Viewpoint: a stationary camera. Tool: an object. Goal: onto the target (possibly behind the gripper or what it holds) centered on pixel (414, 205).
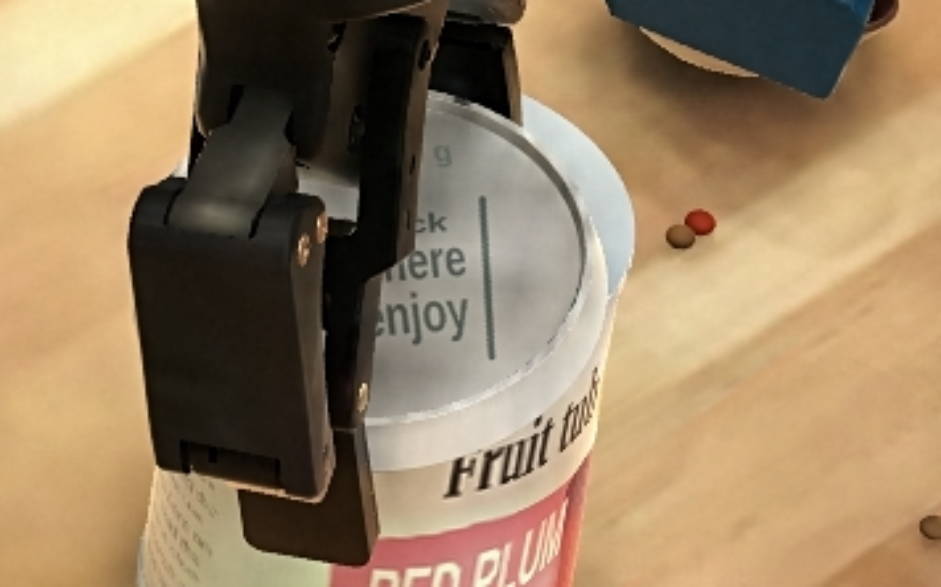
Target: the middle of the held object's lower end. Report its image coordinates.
(369, 290)
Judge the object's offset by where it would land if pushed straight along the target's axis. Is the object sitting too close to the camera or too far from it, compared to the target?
Too close
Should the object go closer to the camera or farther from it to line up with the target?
Farther
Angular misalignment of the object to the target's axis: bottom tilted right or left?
Right
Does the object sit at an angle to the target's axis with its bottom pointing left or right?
Right
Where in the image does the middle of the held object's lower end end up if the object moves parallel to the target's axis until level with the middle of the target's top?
(364, 322)
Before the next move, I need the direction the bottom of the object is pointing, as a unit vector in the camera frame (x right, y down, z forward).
[0.03, 0.69, 0.72]
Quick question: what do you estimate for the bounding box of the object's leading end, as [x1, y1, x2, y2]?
[131, 113, 607, 474]
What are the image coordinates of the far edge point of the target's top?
(435, 64)
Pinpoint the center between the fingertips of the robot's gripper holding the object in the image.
(394, 399)
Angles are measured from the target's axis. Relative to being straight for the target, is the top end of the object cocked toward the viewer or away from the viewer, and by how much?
Toward the viewer, 8°
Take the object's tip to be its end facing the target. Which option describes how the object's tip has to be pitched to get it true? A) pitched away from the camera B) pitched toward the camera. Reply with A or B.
B
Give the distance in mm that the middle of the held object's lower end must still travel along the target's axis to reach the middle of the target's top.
7 mm
